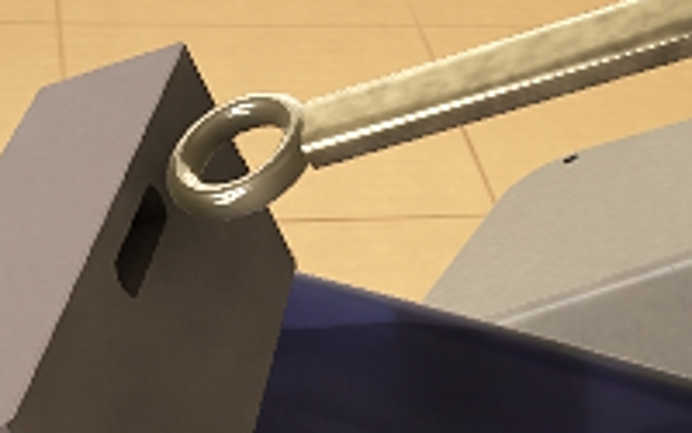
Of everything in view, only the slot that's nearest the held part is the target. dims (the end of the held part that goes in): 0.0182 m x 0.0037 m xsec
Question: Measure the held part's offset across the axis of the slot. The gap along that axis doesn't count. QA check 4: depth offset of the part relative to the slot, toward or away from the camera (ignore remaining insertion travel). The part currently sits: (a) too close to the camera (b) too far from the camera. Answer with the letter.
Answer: b
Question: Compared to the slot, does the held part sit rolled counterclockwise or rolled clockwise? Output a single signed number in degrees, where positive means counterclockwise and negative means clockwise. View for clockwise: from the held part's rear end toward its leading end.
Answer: 13
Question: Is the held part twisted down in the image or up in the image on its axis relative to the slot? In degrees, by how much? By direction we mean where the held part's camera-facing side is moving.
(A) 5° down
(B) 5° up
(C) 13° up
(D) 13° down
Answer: D
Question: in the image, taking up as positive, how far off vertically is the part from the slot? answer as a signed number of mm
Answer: +5.5 mm
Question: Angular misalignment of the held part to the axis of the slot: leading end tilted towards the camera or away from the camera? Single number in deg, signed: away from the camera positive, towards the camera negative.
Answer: 1
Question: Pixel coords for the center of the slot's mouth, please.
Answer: (142, 239)
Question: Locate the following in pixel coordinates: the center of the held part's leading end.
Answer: (169, 177)
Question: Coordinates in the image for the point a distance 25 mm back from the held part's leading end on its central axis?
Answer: (372, 114)
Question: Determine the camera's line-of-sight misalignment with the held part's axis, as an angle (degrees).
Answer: 66°
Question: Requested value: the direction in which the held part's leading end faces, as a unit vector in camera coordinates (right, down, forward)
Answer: [-0.95, 0.22, 0.23]
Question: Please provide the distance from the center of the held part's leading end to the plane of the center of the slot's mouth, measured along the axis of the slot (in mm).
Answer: 2.3 mm
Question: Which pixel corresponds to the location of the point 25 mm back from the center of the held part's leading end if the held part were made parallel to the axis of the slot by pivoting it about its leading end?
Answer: (373, 115)
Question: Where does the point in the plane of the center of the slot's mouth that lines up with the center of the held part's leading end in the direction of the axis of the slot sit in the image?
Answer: (151, 182)
